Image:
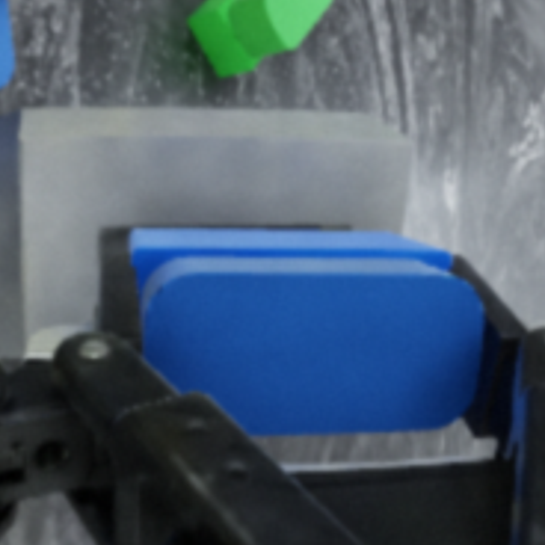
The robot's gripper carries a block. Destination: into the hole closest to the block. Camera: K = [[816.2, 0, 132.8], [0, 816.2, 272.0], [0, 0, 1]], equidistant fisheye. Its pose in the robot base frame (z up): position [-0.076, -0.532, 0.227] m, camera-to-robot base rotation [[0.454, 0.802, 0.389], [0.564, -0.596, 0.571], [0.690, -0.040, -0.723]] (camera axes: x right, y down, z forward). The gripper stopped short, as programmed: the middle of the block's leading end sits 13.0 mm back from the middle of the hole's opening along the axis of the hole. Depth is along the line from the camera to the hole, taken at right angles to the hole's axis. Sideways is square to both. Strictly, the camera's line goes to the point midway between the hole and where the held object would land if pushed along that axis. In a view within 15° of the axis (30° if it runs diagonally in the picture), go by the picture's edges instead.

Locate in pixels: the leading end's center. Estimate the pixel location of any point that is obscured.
(262, 295)
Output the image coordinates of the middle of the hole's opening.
(225, 286)
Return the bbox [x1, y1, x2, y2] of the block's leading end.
[128, 228, 392, 360]
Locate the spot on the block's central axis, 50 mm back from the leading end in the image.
(310, 345)
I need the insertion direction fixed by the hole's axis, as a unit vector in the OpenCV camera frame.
[-0.11, -0.38, 0.92]
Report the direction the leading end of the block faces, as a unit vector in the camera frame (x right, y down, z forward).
[-0.02, -0.15, 0.99]
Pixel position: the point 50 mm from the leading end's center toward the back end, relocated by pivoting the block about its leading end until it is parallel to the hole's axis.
(329, 407)
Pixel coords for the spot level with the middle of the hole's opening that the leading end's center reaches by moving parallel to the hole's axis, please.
(249, 274)
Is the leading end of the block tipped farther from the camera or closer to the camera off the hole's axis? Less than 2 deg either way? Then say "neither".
Farther
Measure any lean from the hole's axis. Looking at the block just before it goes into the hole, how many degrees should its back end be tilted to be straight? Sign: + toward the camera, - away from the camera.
-15°
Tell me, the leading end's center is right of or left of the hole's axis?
Right
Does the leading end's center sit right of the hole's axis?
Yes
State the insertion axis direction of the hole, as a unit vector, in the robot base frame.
[0.00, 0.69, -0.72]
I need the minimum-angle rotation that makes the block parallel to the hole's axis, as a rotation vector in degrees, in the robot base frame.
[2, 11, 10]
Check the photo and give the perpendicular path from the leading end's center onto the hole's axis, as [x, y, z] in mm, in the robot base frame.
[-0.2, -4.9, -4.7]
